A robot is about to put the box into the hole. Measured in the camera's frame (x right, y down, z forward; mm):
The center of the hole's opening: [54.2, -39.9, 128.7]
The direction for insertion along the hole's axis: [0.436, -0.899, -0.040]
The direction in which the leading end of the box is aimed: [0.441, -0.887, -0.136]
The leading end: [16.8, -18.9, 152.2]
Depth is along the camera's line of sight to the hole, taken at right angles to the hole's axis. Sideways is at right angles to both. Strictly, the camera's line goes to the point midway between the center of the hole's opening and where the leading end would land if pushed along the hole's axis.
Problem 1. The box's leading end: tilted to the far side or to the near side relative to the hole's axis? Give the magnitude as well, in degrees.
near side, 5°

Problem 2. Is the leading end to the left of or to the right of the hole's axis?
left

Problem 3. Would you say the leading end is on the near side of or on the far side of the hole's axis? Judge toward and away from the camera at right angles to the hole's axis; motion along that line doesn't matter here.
far side

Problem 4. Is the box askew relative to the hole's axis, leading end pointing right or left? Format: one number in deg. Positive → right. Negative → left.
1
